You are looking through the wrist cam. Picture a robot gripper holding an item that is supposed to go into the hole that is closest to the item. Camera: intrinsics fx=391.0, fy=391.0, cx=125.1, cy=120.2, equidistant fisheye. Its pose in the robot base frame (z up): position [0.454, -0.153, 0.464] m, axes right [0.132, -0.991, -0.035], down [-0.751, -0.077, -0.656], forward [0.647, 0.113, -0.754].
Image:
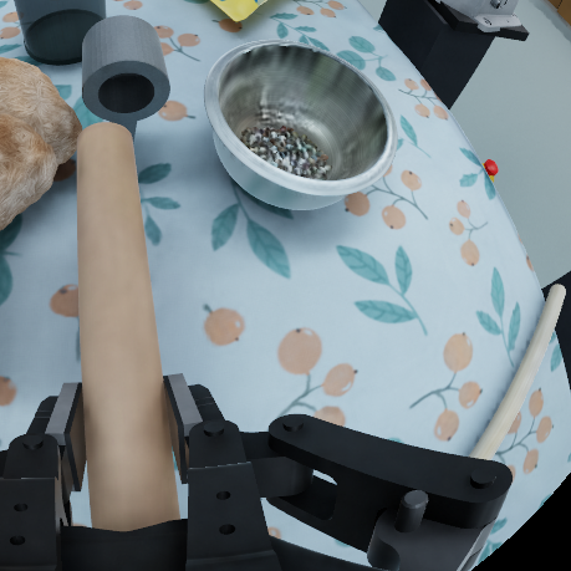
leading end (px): (104, 140)
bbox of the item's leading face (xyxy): [77, 120, 132, 158]
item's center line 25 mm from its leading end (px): (107, 181)
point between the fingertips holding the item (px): (126, 411)
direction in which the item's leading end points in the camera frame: [-0.08, -0.69, 0.72]
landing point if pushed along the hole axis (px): (102, 93)

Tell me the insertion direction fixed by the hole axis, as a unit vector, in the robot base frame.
[0.98, 0.21, 0.00]

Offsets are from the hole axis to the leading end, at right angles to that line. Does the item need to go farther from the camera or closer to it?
Farther from the camera, by 2 mm.

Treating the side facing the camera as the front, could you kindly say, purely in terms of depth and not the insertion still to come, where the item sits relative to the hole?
In front of it

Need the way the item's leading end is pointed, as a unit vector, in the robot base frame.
[0.97, 0.22, -0.08]

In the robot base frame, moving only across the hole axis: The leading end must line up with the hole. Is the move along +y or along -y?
-y

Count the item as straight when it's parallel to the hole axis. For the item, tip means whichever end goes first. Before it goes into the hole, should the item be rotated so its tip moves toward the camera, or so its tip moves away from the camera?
It should be rotated so its tip moves toward the camera.

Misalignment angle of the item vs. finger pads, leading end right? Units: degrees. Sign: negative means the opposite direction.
0

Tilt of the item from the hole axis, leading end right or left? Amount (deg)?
1° left

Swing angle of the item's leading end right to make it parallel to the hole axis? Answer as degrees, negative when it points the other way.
1
